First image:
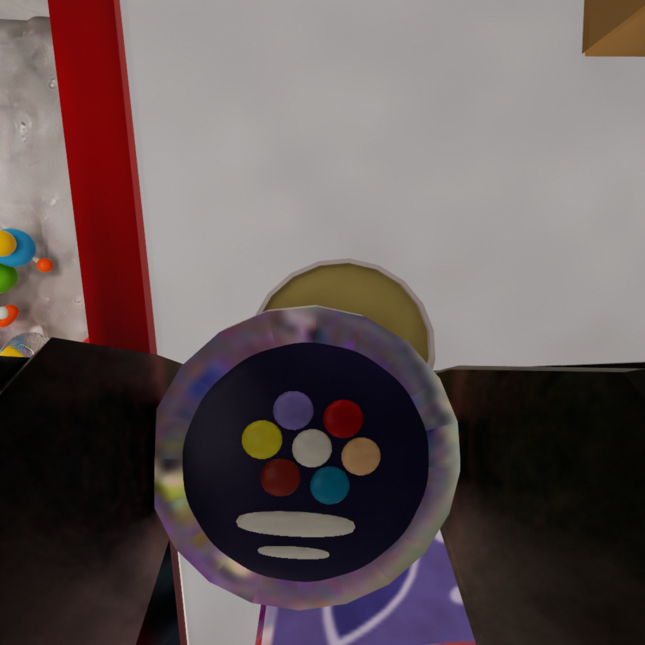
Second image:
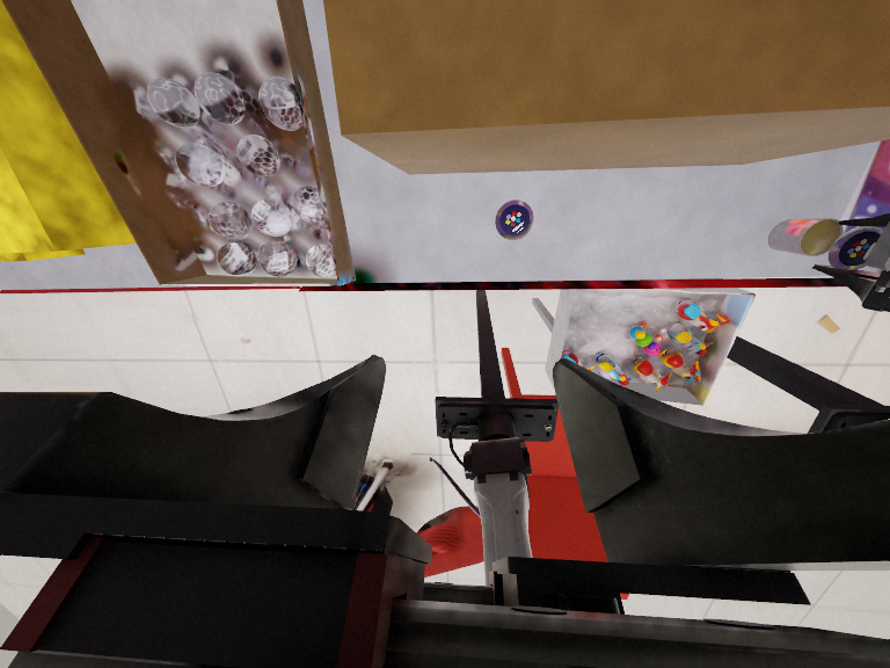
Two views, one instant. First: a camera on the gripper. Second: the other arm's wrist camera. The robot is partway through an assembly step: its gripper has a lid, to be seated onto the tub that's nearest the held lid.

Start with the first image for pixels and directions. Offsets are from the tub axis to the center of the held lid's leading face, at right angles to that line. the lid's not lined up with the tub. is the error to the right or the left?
to the left
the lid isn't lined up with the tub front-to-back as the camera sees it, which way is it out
back, away from the camera
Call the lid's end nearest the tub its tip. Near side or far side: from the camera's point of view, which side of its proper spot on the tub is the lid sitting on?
Far side
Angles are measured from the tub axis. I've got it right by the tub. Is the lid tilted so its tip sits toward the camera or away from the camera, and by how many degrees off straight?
Tip away from the camera, 2°
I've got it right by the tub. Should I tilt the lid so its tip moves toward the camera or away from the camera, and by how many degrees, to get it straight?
Tip toward the camera, 2°
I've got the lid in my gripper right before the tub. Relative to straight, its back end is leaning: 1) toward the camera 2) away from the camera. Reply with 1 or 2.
1
